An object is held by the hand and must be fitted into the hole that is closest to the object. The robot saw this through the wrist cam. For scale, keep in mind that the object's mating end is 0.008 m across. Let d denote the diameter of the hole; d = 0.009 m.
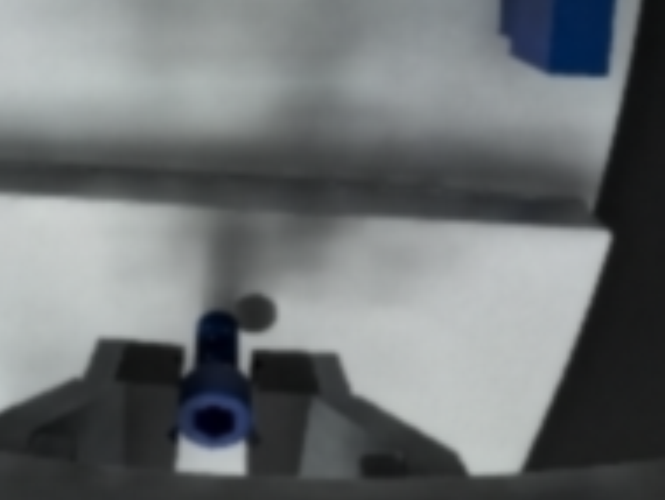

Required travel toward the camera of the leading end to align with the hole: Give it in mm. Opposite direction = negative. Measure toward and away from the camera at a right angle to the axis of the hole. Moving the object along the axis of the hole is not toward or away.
1
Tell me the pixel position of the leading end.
[217, 325]
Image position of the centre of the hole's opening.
[254, 314]
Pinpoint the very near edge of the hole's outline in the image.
[254, 295]
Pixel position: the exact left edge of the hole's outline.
[231, 315]
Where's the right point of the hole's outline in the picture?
[277, 313]
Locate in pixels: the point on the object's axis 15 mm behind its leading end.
[216, 372]
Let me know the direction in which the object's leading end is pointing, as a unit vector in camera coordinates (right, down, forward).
[0.02, -0.39, 0.92]
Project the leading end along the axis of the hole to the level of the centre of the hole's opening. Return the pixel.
[217, 319]
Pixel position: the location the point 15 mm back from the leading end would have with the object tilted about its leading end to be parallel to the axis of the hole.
[217, 373]
